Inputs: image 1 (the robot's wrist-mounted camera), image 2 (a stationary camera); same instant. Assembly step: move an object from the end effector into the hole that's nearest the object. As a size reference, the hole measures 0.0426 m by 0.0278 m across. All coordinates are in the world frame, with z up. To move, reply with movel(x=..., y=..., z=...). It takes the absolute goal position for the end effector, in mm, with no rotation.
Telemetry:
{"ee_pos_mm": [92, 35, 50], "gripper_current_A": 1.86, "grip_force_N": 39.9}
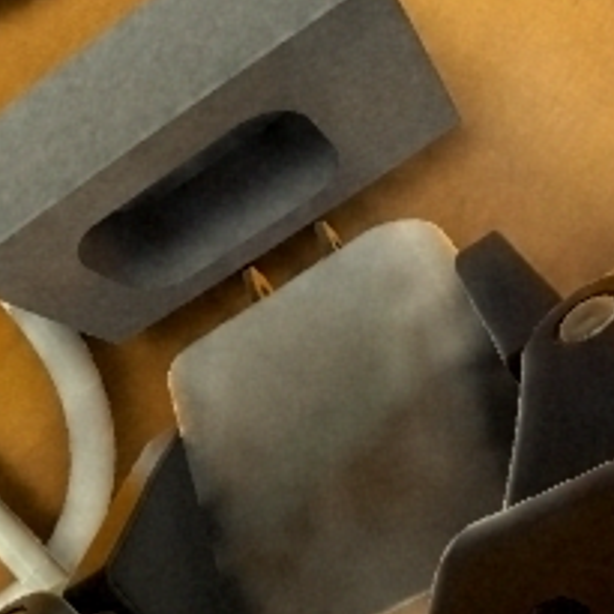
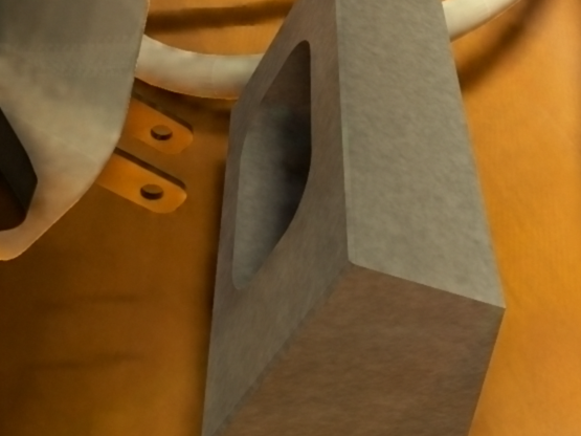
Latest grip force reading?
39.9 N
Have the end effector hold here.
movel(x=92, y=35, z=50)
